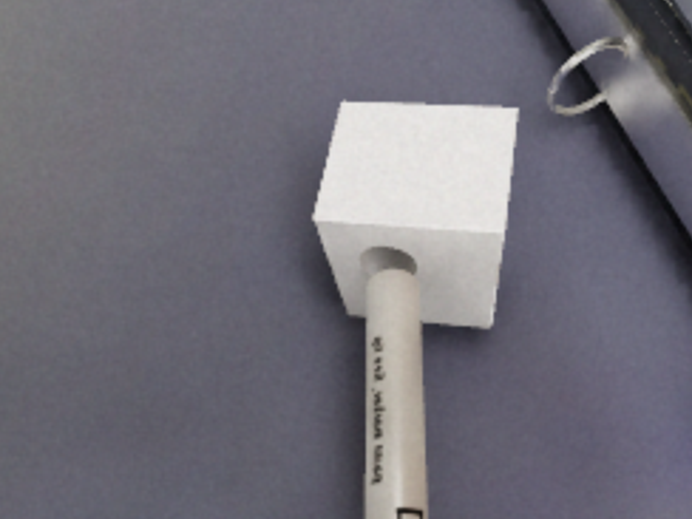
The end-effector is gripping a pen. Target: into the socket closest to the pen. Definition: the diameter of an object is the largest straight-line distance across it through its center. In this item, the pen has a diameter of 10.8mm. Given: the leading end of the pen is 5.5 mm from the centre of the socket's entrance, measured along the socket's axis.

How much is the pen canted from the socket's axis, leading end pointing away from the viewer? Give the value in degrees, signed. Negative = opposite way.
7

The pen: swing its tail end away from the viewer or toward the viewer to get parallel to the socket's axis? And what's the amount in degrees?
7 deg away

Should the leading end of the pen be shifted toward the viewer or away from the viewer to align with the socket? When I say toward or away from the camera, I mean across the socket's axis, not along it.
away

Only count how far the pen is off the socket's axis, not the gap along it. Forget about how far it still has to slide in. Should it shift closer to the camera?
No

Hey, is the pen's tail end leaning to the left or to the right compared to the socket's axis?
right

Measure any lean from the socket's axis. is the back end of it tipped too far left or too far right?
right
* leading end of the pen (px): [393, 282]
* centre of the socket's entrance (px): [388, 264]
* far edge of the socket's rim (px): [385, 279]
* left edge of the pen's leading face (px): [367, 281]
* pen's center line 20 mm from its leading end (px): [394, 367]
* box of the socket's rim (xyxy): [359, 246, 417, 280]
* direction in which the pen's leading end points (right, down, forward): [-0.01, -0.90, 0.44]
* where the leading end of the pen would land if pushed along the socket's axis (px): [397, 260]
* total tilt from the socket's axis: 11 deg
